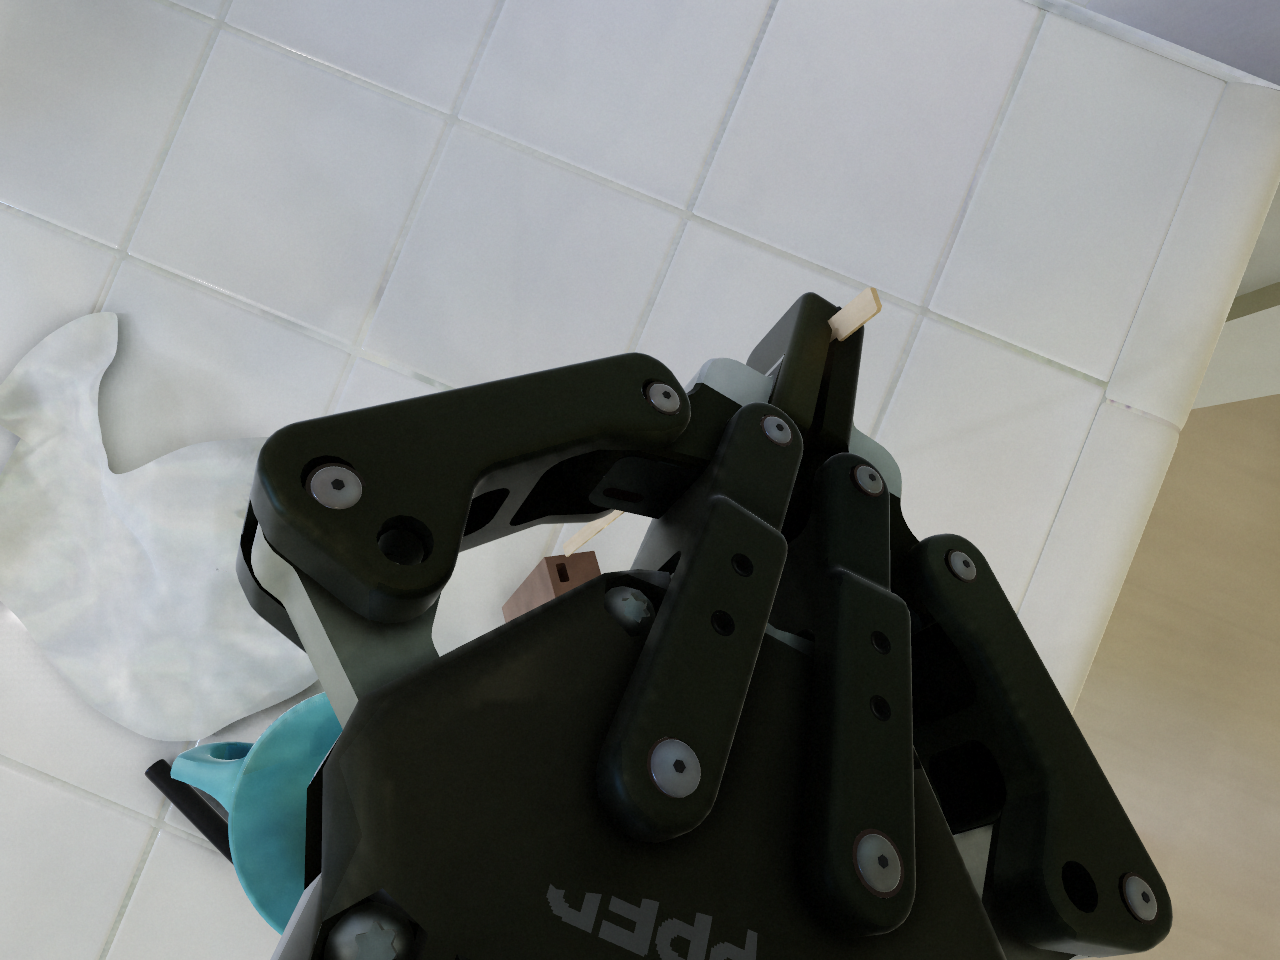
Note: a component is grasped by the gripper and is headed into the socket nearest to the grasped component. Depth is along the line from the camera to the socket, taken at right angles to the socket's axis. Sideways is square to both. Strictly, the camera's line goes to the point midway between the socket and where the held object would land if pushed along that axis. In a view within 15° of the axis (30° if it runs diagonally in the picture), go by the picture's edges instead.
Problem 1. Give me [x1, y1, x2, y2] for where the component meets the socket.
[510, 490, 610, 590]
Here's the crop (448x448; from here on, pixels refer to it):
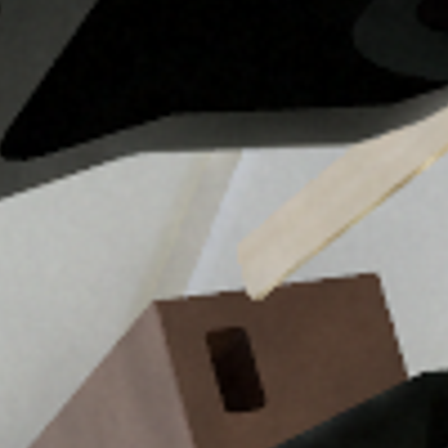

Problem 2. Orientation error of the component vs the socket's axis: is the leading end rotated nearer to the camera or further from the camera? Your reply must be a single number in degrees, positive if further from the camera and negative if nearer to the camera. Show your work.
If it were straight, the component would be seen about 32° from end-on
It's seen about 22° from end-on
Its back end leans 32 - 22 = 10° nearer to the camera, so its leading end points further from the camera
Final answer: 10

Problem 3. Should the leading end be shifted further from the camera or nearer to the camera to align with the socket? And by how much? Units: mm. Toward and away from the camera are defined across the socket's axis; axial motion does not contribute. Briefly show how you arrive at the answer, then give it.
Leading end at [248, 271], socket at [235, 369]
Gap along the axis ≈ 12.2 mm
Pushed straight in, it lands at [196, 330]
Its miss has a component of 3.6 px further from the camera
Scale that way ≈ 10.69 px/mm
Offset = 3.6 / 10.69 = 0.3 mm
Final answer: nearer, 0.3 mm

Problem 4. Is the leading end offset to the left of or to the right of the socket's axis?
left

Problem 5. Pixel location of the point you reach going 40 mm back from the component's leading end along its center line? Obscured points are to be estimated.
[415, 135]

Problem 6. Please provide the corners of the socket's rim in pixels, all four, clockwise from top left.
[203, 331], [245, 325], [268, 408], [225, 415]

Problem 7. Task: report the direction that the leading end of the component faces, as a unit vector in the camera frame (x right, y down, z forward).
[-0.37, 0.31, 0.88]

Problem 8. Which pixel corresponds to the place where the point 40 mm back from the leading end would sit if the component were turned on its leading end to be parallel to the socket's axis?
[445, 47]

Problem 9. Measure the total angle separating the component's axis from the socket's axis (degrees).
11 deg
